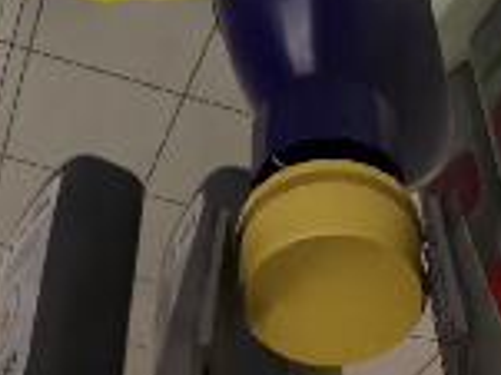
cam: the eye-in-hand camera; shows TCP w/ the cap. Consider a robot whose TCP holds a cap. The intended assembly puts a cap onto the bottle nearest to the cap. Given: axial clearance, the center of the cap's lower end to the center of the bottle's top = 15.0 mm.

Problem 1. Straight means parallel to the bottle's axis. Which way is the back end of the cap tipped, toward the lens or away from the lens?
Toward the lens
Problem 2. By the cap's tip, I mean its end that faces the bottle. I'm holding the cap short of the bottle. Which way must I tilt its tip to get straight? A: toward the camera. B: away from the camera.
A
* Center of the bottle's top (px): [328, 190]
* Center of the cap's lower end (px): [329, 237]
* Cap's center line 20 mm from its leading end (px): [332, 290]
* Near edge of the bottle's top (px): [325, 136]
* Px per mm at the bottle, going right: 3.9
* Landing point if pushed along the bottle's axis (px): [327, 191]
